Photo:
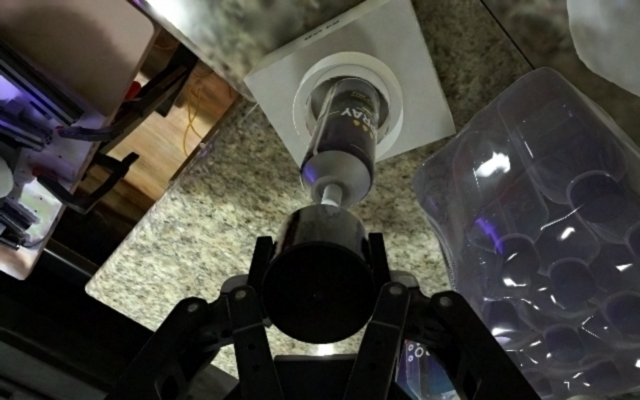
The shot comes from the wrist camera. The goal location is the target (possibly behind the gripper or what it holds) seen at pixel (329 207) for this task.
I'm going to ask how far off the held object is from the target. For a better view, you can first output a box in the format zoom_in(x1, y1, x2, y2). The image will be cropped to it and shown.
zoom_in(230, 160, 390, 320)
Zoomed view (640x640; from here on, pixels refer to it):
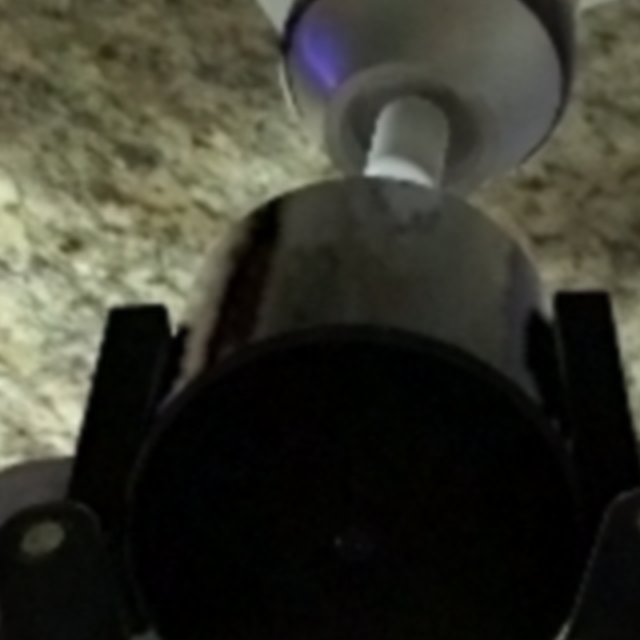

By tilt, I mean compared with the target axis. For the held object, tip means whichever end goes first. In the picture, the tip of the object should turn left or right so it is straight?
right

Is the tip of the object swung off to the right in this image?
No.

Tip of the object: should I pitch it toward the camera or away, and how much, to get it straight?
Toward, 20°

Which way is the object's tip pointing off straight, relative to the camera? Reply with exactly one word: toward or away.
away

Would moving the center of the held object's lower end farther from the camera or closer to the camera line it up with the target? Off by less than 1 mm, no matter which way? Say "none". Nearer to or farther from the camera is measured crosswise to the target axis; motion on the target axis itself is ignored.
farther

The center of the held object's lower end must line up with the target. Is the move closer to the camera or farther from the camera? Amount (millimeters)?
farther, 2.6 mm
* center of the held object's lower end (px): (368, 354)
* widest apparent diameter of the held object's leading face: 378 px
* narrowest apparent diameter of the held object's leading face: 342 px
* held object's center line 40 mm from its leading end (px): (356, 508)
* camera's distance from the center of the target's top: 24.4 cm
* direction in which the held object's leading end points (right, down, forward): [0.04, -0.32, 0.95]
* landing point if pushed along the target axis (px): (405, 177)
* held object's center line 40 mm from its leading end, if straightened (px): (317, 594)
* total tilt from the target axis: 20 degrees
